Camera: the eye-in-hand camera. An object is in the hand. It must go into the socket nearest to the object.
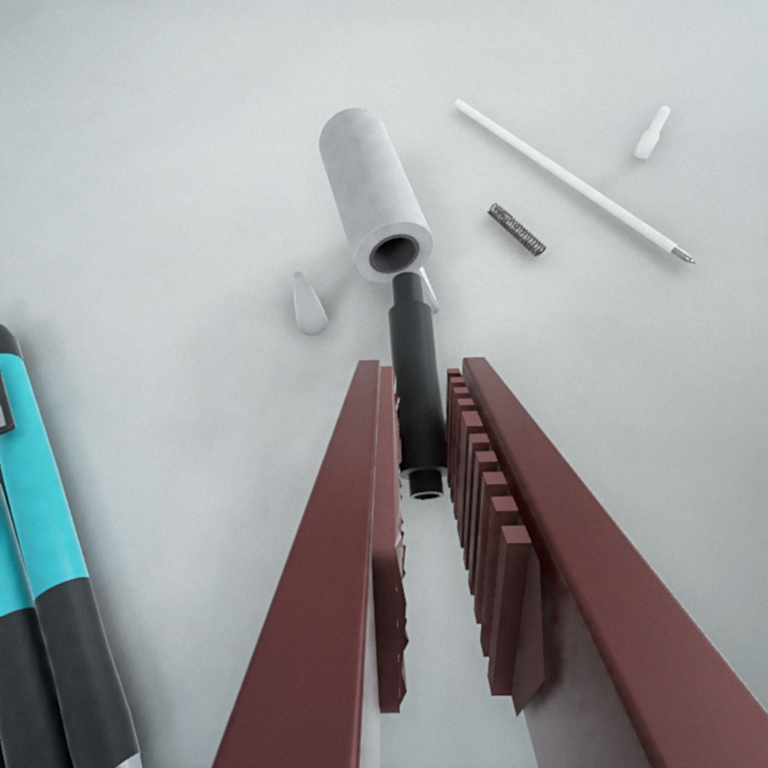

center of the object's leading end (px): [406, 282]
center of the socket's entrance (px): [394, 254]
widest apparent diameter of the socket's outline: 45 px
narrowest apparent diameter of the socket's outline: 31 px
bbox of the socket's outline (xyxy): [373, 237, 415, 270]
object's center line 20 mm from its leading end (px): [413, 358]
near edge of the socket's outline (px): [388, 239]
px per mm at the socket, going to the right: 4.3
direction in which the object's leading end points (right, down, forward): [-0.05, -0.89, 0.46]
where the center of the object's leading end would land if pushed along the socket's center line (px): [396, 255]
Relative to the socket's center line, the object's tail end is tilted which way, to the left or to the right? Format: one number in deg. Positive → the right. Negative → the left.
-12
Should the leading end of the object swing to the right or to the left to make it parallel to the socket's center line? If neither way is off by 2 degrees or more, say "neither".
left
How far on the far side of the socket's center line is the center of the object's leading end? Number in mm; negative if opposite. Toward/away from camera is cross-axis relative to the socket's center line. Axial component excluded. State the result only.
0.5
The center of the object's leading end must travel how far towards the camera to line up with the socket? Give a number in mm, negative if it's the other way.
0.5
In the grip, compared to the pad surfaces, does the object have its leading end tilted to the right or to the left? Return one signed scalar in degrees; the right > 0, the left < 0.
-2
